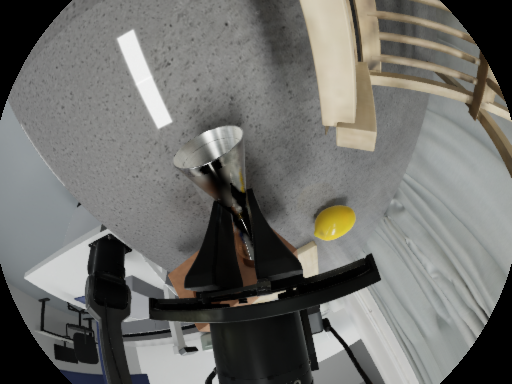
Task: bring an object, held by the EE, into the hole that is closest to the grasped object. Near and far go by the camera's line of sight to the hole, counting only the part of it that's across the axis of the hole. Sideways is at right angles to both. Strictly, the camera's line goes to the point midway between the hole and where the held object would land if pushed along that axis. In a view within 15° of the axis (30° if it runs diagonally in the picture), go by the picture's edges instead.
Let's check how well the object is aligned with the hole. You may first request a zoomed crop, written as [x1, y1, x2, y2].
[160, 110, 340, 290]
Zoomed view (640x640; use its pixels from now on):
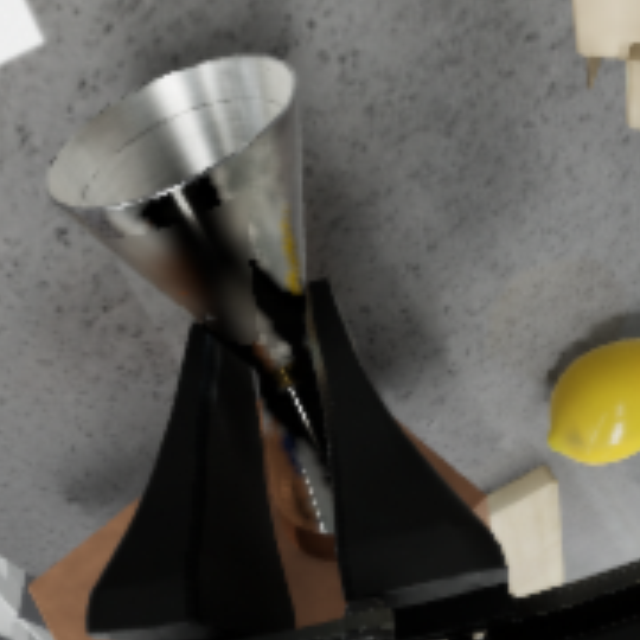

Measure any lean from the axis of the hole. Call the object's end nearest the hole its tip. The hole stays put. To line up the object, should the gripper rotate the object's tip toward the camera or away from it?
Rotate the tip 4.9° away from the camera.

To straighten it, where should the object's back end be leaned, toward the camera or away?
It should be leaned toward the camera.

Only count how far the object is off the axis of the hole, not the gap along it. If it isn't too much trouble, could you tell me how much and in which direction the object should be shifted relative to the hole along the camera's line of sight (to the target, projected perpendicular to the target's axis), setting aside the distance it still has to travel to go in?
7.5 mm away from the camera

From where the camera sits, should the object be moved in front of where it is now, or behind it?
behind

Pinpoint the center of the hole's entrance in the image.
(340, 500)

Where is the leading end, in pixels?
(340, 468)

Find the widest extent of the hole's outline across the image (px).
129

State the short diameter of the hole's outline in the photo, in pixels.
114

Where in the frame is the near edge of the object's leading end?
(372, 523)

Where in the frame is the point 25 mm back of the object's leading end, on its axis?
(314, 420)

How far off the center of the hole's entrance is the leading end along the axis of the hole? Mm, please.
Hard to tell from this far: roughly 28 to 51 mm. A closer look would help.

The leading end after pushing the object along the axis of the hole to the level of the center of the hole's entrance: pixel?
(363, 510)
